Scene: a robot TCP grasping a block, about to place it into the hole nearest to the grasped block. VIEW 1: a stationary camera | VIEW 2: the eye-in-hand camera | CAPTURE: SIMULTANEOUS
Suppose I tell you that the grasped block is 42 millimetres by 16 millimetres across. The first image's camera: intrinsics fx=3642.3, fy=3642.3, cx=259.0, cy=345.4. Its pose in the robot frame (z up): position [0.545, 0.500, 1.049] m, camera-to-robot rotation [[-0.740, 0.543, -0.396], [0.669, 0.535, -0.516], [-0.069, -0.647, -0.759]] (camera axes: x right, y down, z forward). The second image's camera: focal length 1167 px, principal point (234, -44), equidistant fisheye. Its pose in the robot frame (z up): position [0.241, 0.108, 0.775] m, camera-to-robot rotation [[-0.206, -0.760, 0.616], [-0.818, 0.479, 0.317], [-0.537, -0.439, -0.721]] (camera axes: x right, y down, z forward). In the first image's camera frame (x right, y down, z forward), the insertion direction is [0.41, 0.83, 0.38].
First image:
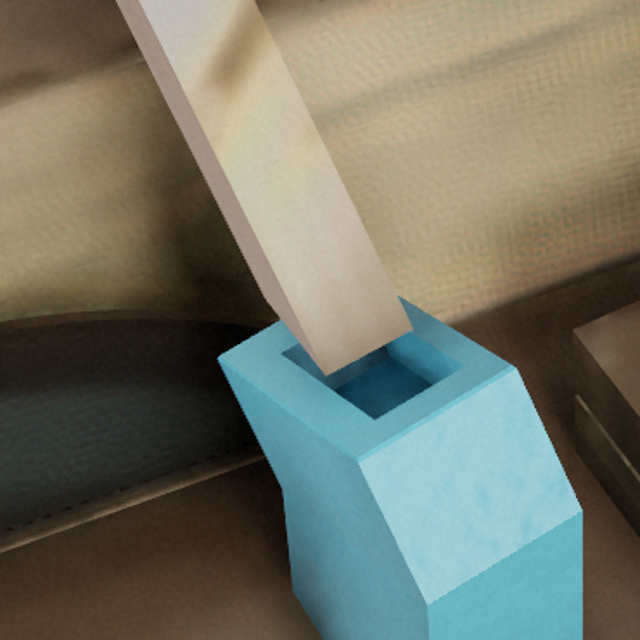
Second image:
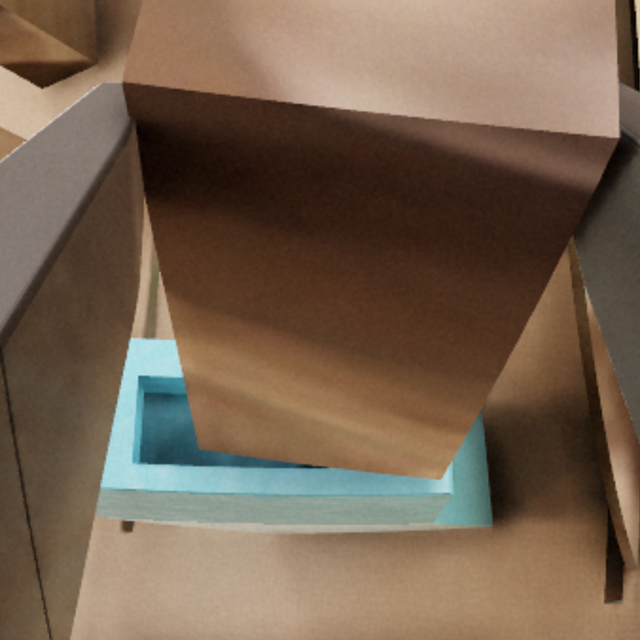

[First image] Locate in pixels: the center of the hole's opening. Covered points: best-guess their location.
(369, 359)
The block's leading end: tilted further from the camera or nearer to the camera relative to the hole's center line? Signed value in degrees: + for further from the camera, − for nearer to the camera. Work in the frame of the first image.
0
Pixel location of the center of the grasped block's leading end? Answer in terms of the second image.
(326, 423)
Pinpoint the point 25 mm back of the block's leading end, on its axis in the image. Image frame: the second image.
(332, 379)
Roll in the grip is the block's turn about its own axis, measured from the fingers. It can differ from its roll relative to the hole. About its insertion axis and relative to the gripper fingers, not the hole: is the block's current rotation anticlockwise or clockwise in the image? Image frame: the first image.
clockwise
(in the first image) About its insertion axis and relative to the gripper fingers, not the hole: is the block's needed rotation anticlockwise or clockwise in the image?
anticlockwise
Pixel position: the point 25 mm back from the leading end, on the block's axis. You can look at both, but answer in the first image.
(274, 186)
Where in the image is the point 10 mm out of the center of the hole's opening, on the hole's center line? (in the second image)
(254, 407)
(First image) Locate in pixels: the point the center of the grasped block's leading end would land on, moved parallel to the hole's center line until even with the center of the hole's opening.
(348, 337)
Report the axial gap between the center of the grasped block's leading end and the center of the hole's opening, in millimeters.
4.8
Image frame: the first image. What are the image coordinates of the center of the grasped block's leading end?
(337, 313)
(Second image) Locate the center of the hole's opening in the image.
(254, 422)
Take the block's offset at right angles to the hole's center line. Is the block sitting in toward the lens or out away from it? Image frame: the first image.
out
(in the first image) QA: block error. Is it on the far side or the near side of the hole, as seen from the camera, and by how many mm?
Far side, 12.4 mm
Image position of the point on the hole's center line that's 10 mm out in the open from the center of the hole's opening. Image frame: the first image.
(345, 308)
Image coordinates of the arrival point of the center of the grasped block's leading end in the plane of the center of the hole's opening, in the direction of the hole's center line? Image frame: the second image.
(325, 430)
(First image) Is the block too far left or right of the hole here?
left
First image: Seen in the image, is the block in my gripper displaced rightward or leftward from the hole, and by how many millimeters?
Leftward, 1.6 mm
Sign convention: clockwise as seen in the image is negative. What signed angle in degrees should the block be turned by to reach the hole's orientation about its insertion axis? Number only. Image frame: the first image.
7
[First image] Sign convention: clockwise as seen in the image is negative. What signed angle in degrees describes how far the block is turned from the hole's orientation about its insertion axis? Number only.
-7
